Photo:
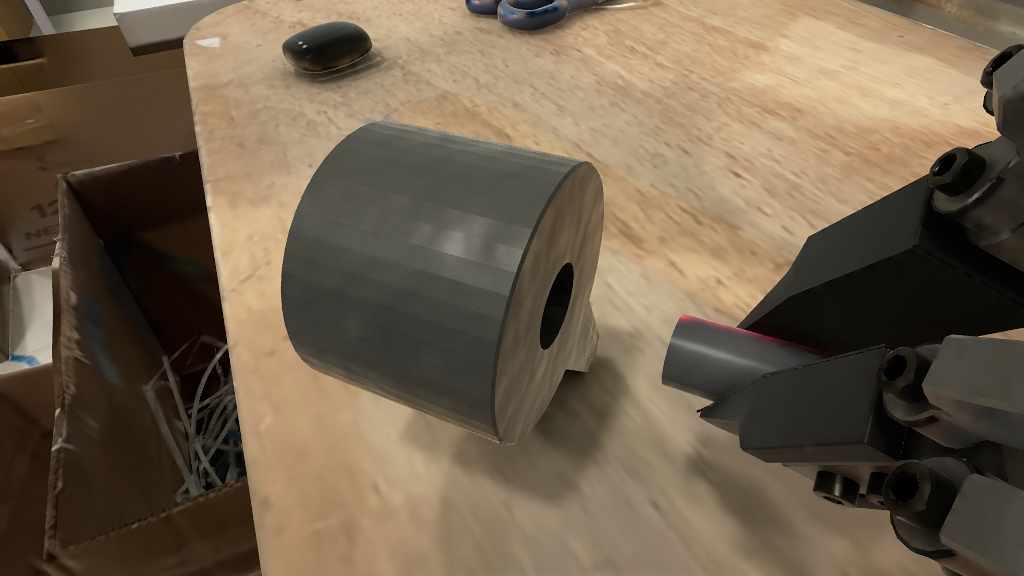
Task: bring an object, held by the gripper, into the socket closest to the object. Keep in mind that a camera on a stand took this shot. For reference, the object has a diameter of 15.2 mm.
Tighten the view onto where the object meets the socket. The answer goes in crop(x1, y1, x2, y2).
crop(460, 140, 860, 540)
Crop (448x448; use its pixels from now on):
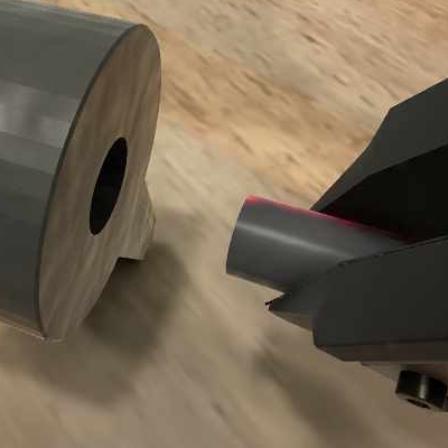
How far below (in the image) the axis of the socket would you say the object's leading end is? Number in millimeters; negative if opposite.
2
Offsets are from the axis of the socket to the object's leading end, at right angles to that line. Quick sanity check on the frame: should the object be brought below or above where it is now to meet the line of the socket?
Above
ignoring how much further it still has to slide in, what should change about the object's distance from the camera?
make it farther
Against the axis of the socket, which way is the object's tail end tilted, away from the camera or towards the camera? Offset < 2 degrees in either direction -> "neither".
Towards
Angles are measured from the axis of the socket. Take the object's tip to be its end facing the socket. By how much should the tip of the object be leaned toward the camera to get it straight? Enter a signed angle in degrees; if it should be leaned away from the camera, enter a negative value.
6°
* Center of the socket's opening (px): (109, 186)
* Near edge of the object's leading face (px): (232, 232)
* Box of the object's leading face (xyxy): [225, 194, 252, 274]
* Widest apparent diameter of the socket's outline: 103 px
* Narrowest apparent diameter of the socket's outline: 26 px
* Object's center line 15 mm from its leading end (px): (324, 260)
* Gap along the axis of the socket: 27 mm
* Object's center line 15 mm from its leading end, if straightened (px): (324, 260)
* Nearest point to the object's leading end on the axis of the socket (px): (243, 226)
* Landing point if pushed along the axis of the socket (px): (102, 193)
